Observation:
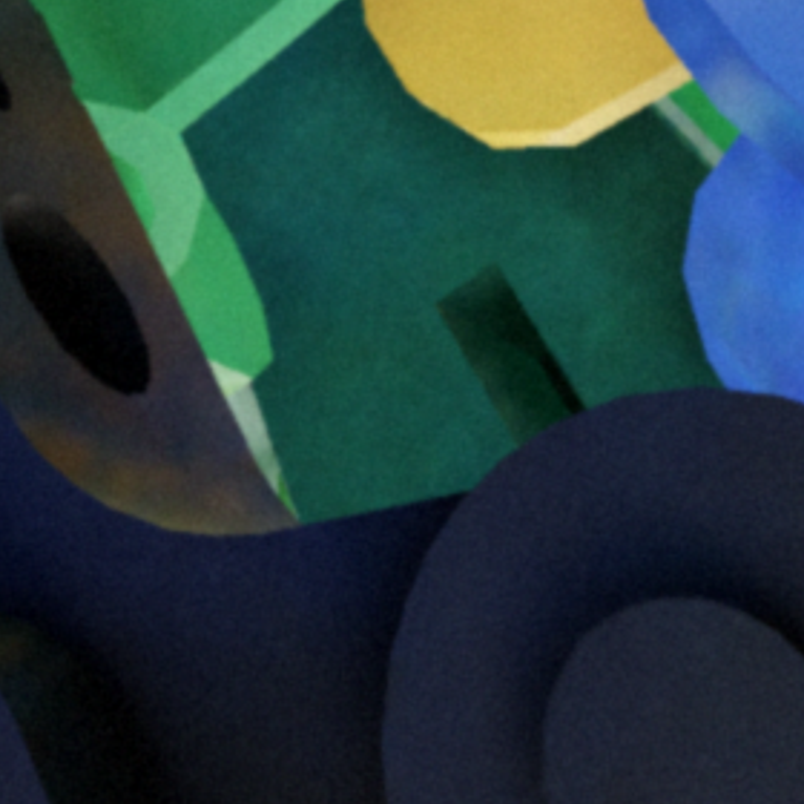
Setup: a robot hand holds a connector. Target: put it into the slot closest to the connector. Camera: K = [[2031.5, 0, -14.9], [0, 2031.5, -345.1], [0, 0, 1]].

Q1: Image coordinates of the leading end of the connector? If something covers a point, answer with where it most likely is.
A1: (229, 281)
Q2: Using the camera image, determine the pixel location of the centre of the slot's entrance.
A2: (559, 441)
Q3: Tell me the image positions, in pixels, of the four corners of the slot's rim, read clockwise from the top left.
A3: (434, 303), (494, 261), (702, 598), (632, 644)
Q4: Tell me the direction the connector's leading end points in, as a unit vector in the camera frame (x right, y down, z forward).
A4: [0.60, 0.51, 0.62]
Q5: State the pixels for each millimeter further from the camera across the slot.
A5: 17.4
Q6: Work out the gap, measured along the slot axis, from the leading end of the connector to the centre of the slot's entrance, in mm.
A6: 17.8 mm
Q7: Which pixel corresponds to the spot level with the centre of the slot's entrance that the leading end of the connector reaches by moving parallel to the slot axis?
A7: (366, 346)
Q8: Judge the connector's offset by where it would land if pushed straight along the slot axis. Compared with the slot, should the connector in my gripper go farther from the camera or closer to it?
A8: It should go closer to the camera.
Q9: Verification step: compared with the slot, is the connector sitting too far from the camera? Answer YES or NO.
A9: YES
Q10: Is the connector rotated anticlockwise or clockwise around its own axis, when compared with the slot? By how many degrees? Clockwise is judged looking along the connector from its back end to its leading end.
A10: Clockwise, 1.2 degrees
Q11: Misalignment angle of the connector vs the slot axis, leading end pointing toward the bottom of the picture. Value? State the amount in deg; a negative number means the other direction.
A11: +3.4
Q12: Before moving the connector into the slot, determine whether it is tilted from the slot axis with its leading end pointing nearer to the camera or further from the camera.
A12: Nearer
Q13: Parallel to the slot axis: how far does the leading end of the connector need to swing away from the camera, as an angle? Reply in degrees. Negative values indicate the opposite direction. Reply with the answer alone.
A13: +5.3
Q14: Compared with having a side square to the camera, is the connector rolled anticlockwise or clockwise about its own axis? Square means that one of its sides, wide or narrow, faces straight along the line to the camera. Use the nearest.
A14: Clockwise
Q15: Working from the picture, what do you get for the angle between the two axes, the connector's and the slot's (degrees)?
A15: 6.3 degrees
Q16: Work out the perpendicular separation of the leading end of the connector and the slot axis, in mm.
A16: 13.3 mm
